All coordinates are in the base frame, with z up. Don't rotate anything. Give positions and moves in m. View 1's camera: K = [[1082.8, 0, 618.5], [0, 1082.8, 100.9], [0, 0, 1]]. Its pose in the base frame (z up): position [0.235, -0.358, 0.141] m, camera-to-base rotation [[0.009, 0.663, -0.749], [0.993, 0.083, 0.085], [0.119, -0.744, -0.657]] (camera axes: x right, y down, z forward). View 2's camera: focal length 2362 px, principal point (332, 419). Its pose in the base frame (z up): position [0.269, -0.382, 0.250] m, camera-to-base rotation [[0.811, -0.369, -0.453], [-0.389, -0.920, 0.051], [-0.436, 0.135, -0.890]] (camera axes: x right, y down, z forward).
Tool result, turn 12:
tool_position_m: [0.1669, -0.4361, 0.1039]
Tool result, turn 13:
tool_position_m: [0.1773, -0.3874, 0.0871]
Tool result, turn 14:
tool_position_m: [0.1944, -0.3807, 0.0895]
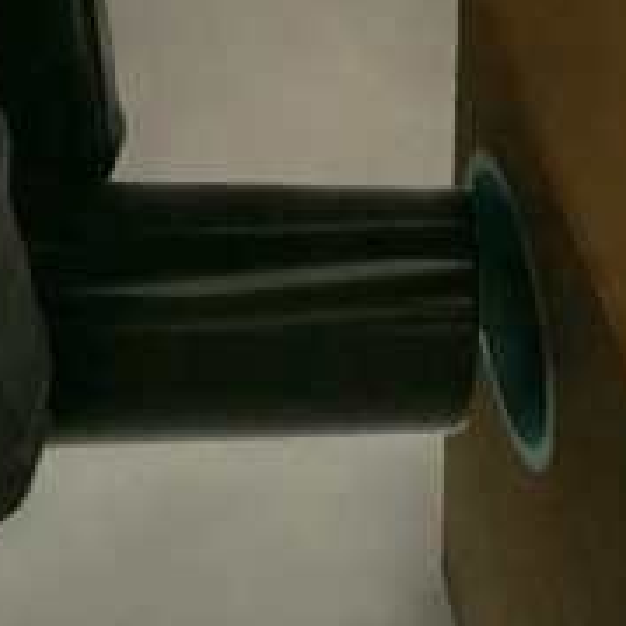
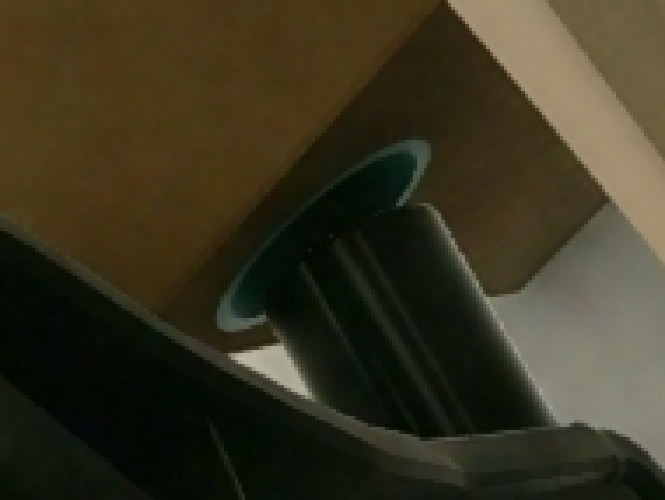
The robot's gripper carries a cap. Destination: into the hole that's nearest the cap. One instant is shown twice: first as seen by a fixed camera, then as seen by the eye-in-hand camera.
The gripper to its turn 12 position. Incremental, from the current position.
[-0.0275, -0.0554, 0.0144]
